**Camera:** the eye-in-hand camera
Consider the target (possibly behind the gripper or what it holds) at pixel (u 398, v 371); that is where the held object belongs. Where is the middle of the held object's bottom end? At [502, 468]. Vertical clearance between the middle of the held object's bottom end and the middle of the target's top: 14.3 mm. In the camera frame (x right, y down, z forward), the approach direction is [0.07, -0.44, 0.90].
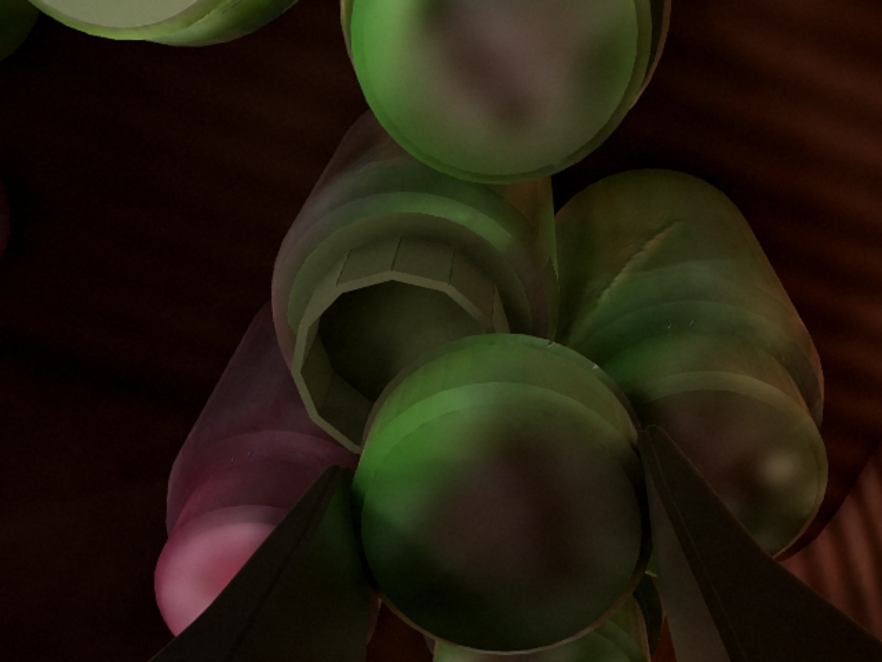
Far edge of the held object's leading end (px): [483, 591]
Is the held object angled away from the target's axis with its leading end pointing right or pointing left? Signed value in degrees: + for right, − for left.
1
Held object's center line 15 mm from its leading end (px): [500, 524]
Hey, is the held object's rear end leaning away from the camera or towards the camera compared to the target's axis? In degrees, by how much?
Towards, 7°
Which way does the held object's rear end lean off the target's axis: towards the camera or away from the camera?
Towards
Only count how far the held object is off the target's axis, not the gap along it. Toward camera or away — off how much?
4.9 mm away from the camera.
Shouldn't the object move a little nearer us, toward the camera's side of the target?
Yes
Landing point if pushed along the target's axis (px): [504, 415]
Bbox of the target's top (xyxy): [292, 272, 506, 463]
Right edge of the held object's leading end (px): [645, 489]
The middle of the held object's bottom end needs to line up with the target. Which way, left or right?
Left
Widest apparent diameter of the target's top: 217 px
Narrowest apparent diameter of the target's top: 189 px
